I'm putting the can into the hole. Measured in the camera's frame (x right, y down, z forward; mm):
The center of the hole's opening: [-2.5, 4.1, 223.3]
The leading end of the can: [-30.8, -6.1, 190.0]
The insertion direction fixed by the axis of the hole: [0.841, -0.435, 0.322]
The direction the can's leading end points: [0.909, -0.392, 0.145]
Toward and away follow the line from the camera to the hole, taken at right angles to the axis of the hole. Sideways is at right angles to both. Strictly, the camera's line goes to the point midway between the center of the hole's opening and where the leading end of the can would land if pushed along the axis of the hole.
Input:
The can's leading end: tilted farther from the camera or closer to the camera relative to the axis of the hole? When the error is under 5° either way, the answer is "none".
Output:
closer
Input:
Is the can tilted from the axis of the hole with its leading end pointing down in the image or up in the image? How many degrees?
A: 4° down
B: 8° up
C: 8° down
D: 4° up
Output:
A
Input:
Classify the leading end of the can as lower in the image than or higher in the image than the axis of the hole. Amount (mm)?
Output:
23.1 mm higher
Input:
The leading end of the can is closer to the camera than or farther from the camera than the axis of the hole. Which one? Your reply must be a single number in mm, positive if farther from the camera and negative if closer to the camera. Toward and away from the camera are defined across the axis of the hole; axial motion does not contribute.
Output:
-24.0
